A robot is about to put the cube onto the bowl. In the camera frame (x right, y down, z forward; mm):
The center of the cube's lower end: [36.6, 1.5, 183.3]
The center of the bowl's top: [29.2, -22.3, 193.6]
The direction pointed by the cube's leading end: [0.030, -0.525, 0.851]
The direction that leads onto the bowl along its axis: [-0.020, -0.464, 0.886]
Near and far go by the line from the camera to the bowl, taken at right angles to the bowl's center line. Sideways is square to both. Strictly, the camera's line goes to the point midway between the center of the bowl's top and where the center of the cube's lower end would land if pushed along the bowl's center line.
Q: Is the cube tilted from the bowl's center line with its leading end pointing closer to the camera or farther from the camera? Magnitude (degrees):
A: 2° closer

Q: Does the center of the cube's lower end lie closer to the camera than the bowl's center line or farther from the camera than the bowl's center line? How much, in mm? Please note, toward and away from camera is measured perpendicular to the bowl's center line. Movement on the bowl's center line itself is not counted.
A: 18 mm farther

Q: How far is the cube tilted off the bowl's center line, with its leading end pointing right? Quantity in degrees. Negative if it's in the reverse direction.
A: 4
